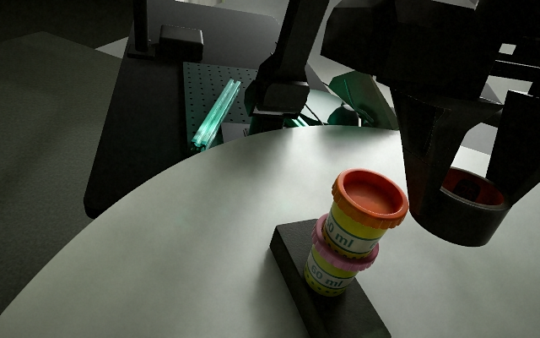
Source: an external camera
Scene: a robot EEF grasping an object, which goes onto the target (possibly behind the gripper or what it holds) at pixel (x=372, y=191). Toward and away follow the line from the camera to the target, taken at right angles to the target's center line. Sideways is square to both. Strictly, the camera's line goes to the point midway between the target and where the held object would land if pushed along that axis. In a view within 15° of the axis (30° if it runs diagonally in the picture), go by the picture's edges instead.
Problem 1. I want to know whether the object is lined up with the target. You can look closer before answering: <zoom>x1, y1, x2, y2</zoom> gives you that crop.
<zoom>210, 8, 540, 338</zoom>
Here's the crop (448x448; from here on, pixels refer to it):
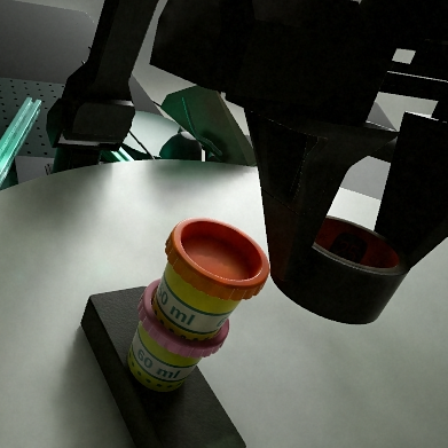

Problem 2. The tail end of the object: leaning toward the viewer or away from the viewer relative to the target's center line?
Away

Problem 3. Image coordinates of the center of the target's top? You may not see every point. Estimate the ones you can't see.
[220, 248]

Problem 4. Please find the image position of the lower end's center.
[322, 288]

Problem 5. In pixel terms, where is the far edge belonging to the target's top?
[239, 227]

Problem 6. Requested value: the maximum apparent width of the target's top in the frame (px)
106 px

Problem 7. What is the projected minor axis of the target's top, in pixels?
58 px

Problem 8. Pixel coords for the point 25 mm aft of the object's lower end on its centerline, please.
[348, 241]

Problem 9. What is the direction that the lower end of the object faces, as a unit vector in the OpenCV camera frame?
[-0.17, 0.86, 0.49]

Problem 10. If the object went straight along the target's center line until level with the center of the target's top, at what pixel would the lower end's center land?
[312, 300]

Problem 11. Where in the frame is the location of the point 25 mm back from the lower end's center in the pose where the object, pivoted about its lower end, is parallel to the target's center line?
[354, 247]

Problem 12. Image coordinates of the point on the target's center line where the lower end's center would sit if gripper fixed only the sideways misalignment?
[227, 236]
